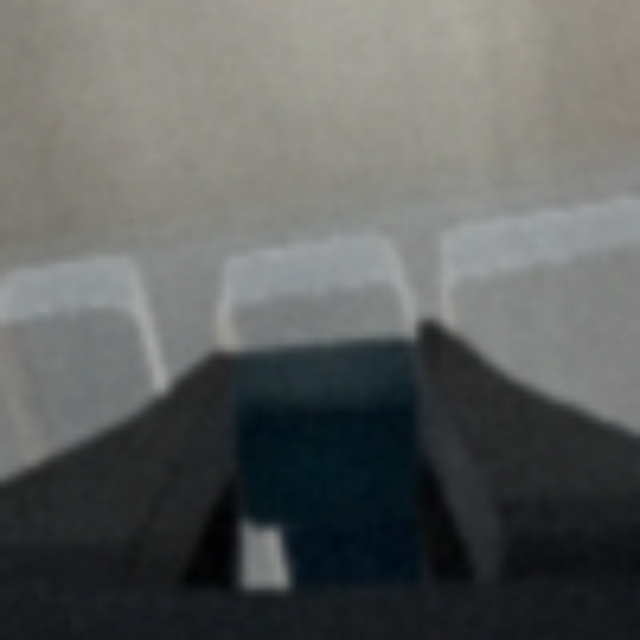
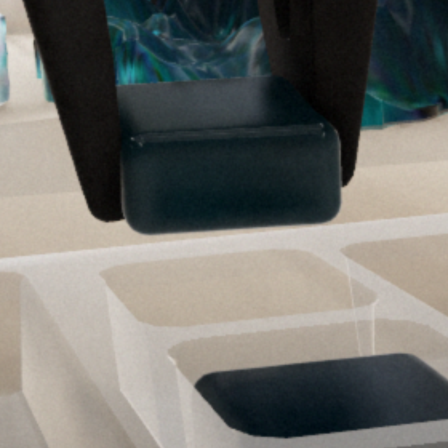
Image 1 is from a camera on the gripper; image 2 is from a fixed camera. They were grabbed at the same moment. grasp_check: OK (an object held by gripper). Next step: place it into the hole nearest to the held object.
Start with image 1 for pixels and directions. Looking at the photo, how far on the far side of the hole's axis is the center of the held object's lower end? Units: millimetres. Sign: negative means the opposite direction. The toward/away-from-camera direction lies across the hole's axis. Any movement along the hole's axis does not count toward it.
-2.3
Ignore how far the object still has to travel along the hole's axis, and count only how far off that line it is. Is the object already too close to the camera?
Yes
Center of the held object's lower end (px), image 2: (216,199)
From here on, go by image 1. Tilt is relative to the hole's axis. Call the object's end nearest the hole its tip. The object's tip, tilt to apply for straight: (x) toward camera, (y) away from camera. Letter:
y
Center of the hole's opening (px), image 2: (231,284)
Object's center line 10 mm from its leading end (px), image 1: (332,467)
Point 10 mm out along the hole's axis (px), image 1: (331,430)
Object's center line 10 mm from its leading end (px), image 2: (212,101)
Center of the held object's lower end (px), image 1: (325,402)
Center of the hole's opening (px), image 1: (326,377)
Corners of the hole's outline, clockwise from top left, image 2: (95,268), (298,246), (388,303), (149,329)
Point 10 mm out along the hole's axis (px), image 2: (223,182)
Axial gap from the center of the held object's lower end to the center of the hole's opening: 7.9 mm
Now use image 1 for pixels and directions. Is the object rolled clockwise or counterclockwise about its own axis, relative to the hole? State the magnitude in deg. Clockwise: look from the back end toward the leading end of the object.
Clockwise, 6 deg
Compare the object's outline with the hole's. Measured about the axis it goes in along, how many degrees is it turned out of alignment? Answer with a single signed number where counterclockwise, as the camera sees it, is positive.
-6 degrees
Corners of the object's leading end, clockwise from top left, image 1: (225,342), (414,325), (419,457), (241,473)
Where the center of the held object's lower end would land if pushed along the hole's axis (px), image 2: (222,278)
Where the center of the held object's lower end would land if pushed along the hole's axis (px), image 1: (321,361)
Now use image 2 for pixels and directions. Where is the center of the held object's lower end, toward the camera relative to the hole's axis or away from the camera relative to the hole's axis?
Away
